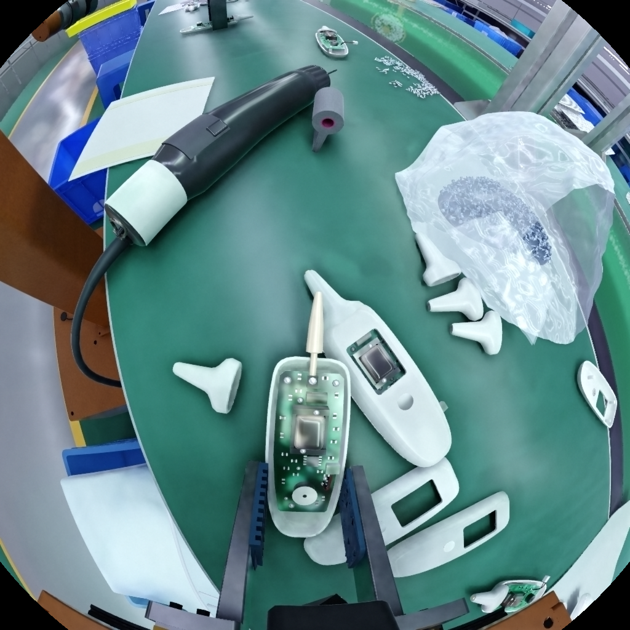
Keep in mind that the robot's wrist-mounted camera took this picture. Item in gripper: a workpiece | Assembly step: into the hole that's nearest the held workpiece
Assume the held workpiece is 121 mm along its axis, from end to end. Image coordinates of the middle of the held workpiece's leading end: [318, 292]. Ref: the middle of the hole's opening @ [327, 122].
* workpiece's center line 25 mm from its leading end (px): [314, 353]
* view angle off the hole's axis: 35°
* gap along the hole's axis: 118.4 mm
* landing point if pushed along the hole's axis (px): [327, 118]
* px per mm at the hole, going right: 1.6
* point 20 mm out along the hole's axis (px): [327, 141]
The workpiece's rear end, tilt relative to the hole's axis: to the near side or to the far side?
far side
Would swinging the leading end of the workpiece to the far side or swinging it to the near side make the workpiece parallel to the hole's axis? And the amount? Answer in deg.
far side, 11°
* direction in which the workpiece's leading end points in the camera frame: [0.07, -0.99, 0.07]
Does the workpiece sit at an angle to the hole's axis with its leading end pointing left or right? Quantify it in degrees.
right, 1°
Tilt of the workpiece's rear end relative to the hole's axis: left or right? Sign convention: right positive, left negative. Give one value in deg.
-1
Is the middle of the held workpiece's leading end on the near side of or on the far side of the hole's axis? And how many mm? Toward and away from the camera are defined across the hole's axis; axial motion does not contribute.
near side, 3.6 mm
